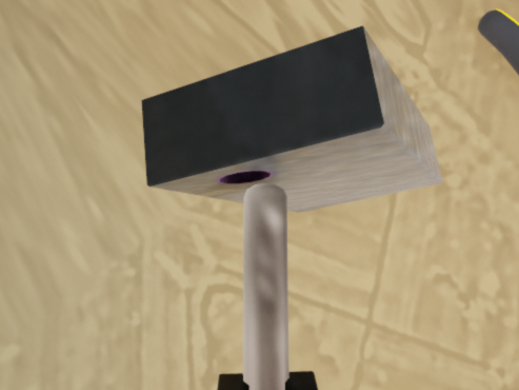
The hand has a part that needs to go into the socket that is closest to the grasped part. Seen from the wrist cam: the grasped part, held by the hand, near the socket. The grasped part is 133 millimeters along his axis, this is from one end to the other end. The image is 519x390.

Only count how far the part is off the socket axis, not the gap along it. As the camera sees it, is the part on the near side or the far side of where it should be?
the far side
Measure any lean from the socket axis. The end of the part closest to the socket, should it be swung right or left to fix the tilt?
It should be swung left.
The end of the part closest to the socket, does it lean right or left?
It leans right.
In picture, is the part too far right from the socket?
Yes
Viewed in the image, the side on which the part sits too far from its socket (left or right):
Right
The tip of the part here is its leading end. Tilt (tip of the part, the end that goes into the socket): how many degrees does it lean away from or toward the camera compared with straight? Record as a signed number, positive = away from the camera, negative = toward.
-7°
